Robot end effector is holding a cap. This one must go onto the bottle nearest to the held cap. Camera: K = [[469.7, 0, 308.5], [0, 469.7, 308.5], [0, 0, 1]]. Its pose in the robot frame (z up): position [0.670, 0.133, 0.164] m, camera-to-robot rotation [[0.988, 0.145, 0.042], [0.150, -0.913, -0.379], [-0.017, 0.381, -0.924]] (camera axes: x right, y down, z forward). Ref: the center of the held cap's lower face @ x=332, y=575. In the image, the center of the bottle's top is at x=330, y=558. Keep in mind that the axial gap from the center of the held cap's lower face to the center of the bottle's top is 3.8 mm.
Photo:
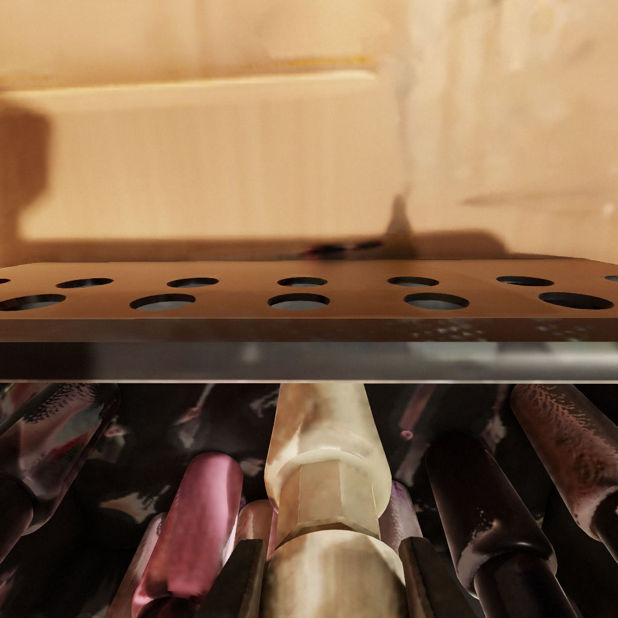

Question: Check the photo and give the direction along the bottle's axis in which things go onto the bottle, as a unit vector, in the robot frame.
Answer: [0.00, 0.00, -1.00]
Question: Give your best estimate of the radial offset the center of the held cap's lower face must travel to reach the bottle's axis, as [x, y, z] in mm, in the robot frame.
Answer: [-0.3, 0.0, 0.0]
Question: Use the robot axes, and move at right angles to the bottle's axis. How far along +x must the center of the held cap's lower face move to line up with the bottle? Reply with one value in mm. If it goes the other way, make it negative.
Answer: 0
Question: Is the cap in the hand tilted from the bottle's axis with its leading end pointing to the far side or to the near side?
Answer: near side
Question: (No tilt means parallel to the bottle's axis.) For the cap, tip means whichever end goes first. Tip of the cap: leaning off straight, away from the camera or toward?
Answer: Toward
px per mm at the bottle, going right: 5.0
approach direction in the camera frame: [0.02, -0.38, 0.92]
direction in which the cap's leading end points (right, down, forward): [0.02, -0.42, 0.91]
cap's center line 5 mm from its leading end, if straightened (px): x=333, y=599
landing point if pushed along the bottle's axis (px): x=331, y=558
